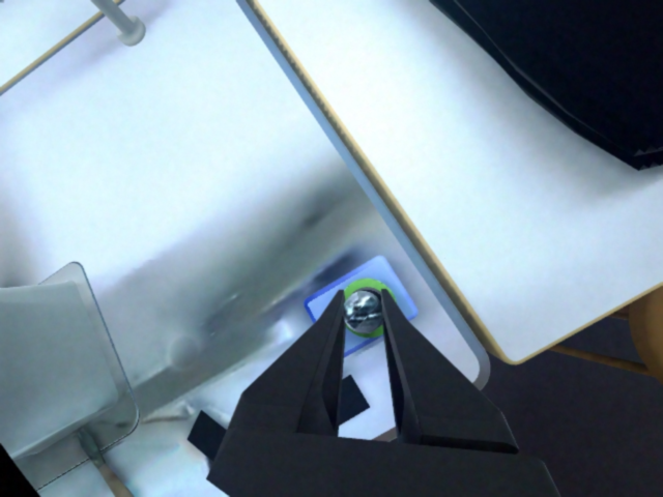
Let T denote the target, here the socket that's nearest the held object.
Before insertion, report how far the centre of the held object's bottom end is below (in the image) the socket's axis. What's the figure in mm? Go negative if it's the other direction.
-0.4
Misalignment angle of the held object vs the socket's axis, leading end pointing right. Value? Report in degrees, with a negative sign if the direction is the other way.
2
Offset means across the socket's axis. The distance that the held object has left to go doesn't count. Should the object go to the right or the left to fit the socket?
It should go to the right.
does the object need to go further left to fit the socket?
no
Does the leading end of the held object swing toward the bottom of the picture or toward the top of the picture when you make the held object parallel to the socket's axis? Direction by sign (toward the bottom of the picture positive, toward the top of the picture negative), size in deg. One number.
-3
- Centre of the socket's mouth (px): (367, 308)
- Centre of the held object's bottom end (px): (363, 310)
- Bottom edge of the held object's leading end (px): (363, 330)
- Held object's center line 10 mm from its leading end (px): (362, 312)
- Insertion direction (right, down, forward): [0.13, 0.10, 0.99]
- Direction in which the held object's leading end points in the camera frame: [0.16, 0.15, 0.98]
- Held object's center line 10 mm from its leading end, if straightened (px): (363, 313)
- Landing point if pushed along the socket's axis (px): (363, 307)
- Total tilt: 3 degrees
